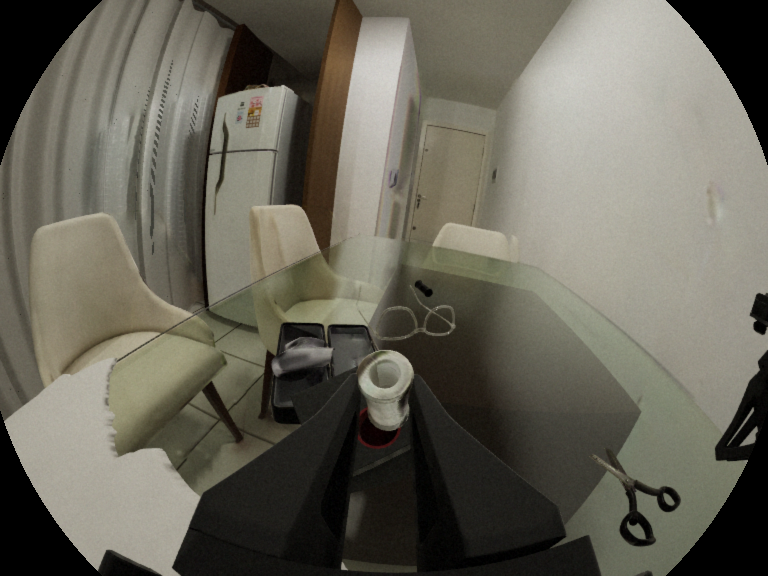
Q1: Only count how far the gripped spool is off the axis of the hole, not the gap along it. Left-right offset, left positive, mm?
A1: -8.8 mm
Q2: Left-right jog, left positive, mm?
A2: 8.8 mm
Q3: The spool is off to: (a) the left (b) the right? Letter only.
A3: b
